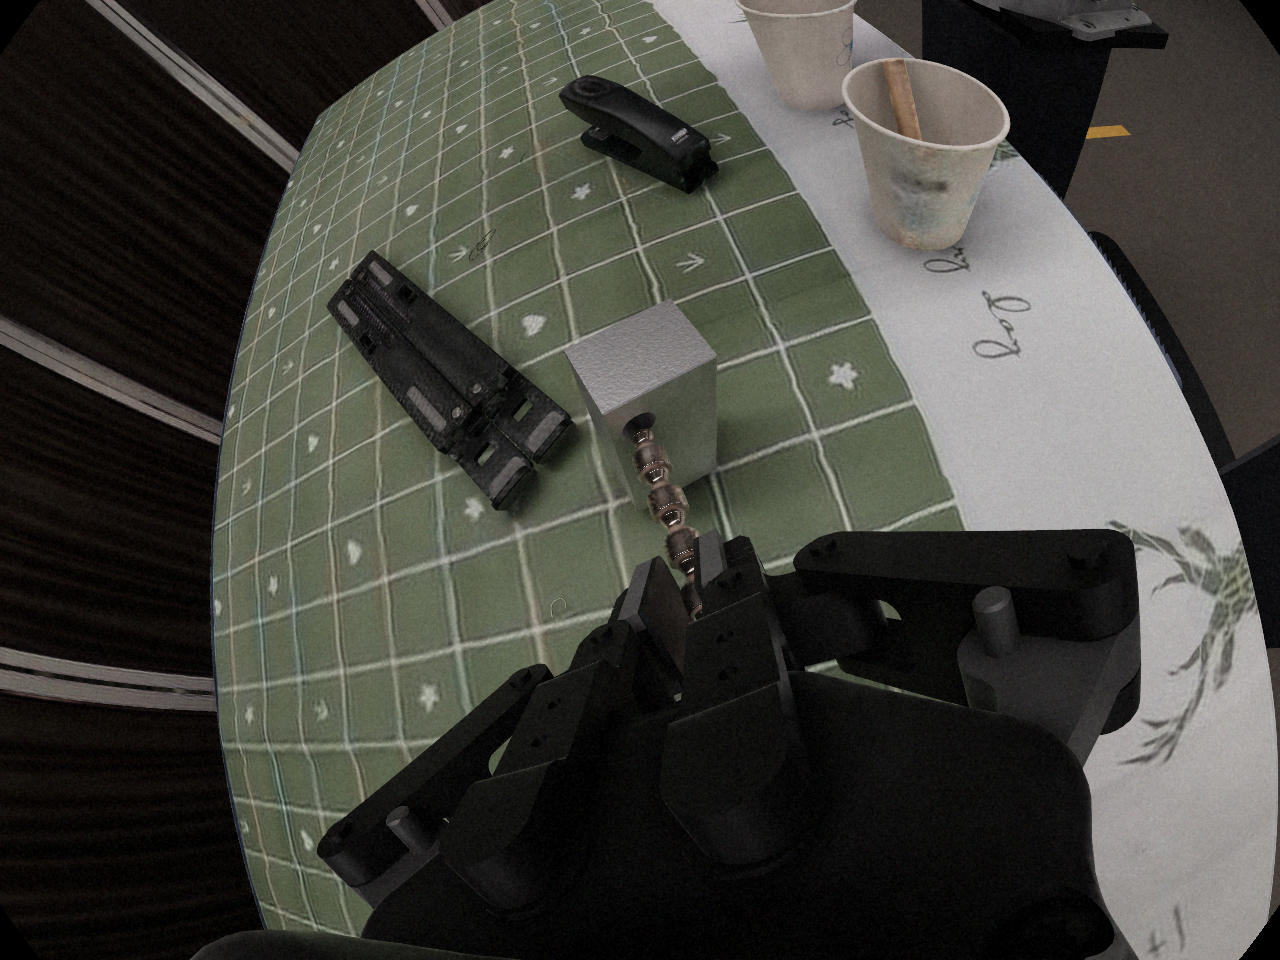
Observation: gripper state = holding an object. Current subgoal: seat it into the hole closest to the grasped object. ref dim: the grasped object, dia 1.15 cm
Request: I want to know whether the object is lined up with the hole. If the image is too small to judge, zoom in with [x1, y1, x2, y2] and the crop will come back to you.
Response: [560, 360, 740, 540]
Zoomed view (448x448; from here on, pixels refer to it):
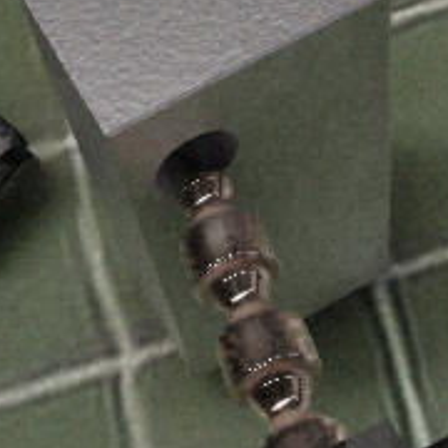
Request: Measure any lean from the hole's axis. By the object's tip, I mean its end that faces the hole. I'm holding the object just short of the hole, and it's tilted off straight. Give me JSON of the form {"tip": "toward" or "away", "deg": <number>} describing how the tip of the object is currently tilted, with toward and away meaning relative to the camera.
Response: {"tip": "away", "deg": 9.8}
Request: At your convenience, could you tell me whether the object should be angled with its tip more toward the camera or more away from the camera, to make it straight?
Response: Toward
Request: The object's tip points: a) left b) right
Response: b
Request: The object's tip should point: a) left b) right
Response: a
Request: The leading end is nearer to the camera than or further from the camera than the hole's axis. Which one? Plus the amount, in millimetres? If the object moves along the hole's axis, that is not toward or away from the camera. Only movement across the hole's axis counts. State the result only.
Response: Further, 5 mm
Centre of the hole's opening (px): (197, 162)
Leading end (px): (202, 189)
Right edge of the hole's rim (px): (237, 137)
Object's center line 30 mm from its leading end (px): (273, 374)
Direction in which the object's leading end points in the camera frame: [-0.29, -0.79, 0.54]
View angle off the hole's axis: 60.8°
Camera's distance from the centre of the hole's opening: 17.2 cm
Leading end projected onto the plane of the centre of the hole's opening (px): (197, 182)
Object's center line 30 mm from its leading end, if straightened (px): (316, 370)
